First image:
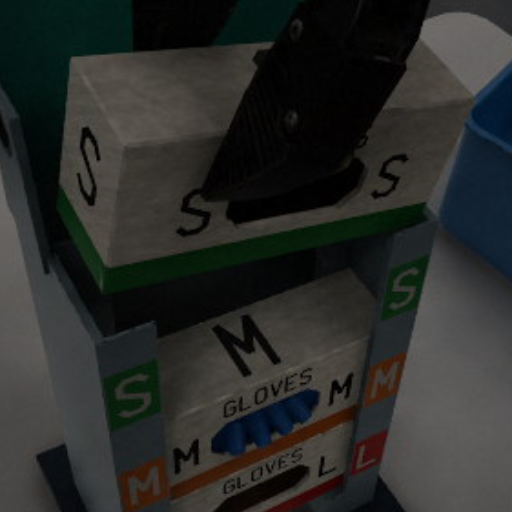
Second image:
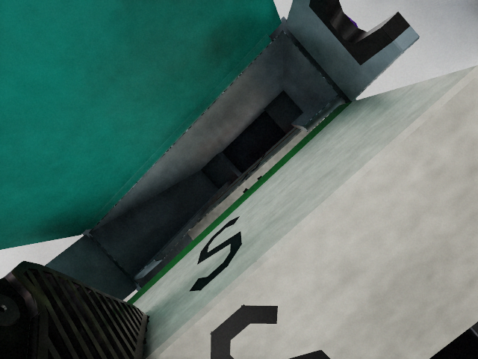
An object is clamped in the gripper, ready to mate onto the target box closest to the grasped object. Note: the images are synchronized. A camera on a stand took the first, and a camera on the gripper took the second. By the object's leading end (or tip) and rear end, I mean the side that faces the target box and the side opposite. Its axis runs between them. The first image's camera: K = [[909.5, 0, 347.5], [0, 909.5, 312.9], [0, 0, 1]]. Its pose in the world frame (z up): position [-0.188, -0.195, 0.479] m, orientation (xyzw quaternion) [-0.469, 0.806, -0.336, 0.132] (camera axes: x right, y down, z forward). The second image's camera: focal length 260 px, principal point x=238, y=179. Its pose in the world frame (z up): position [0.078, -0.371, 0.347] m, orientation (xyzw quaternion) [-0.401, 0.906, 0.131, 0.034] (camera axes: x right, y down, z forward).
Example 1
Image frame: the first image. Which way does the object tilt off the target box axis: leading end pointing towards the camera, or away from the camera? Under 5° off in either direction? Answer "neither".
neither
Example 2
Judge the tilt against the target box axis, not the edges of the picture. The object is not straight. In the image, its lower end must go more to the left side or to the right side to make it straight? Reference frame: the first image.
right
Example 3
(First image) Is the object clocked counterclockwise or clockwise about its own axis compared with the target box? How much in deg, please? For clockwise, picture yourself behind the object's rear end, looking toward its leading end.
0°
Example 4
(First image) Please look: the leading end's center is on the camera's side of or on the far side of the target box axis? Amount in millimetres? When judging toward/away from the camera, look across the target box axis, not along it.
Far side, 1 mm
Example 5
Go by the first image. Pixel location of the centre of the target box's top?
x=246, y=344
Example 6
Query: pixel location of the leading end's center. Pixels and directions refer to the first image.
x=250, y=218
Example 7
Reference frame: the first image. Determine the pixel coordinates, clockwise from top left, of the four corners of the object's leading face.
x=55, y=209, x=363, y=158, x=417, y=225, x=102, y=296
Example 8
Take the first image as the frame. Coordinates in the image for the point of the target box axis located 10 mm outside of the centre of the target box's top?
x=246, y=330
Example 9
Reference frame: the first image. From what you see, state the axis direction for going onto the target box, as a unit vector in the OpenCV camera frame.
[-0.10, 0.66, 0.74]
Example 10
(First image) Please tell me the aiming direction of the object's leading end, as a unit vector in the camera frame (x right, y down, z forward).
[-0.29, 0.65, 0.70]
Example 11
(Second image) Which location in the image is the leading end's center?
x=255, y=244
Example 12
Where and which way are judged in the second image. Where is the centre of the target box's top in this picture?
x=266, y=199
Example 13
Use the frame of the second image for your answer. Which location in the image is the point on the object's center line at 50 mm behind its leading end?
x=270, y=318
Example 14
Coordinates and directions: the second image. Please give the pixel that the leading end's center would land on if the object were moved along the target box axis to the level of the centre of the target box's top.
x=266, y=198
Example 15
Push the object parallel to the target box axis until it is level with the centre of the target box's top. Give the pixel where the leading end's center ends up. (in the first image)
x=246, y=343
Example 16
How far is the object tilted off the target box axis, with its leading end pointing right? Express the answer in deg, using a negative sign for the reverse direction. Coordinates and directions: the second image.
-10
